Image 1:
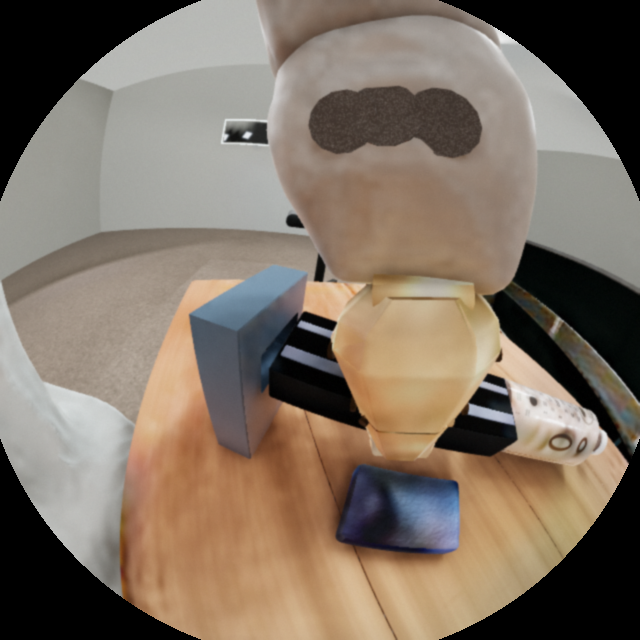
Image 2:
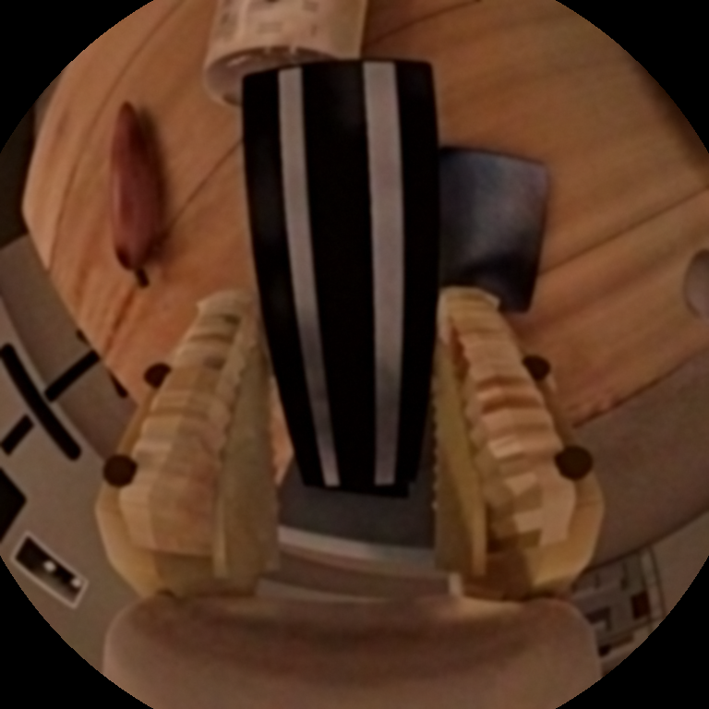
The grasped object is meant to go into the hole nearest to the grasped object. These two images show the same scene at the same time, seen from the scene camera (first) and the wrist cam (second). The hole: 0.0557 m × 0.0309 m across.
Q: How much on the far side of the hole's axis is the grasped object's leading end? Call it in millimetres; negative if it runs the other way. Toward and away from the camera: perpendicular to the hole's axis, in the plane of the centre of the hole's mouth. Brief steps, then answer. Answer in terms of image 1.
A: Image 1: leading end at [286, 351], hole at [281, 349]
Image 2: leading end at [359, 464], hole at [359, 468]
Let g be the gap along the axis, d the offset away from image 1's camera, and s the offset downward in image 1
s ≈ 0.0 mm
In image 1 it looks 3.5 mm out along the axis: 0.96 g + 0.28 d = 3.5
In image 2 it looks 0.0 mm across the axis (right is positive): -0.62 d + 0.79 s = 0.0
Solving: g = 3.6 mm, d = 0.0 mm
So: 0.0

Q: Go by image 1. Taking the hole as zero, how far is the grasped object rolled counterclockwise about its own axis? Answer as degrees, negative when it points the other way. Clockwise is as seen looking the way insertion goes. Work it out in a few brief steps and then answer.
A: Across its leading end, its midline runs from [267, 383] to [301, 325]
Matched to the hole, that would run from [268, 378] to [300, 330]
So it's rolled about 11° counterclockwise
So: 11

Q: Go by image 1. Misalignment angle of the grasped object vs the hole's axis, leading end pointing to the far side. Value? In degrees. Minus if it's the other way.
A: -3

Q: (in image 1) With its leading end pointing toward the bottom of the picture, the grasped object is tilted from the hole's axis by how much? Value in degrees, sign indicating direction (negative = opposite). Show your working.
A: Leading end at [286, 351]
50 mm back along its center line: [360, 377]
If it were straight, that would be at [362, 374]
The difference has a component of 3.6 px toward the bottom of the picture
At about 1.61 px/mm, that's 3.6 / 1.61 = 2.2 mm
Its back end leans asin(2.2 / 50) = 3° that way, so its leading end points toward the top of the picture
So: -3
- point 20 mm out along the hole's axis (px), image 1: [310, 358]
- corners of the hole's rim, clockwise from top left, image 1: [298, 310], [294, 346], [261, 394], [261, 354]
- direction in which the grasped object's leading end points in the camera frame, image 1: [-0.94, -0.32, 0.12]
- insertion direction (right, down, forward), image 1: [-0.95, -0.26, 0.16]
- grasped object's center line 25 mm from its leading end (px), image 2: [357, 430]
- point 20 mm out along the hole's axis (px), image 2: [358, 444]
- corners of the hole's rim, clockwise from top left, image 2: [316, 440], [413, 450], [410, 499], [300, 484]
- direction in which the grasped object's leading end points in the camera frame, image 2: [0.05, 0.88, 0.47]
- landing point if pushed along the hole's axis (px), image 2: [359, 468]
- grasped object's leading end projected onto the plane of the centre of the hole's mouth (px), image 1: [280, 349]
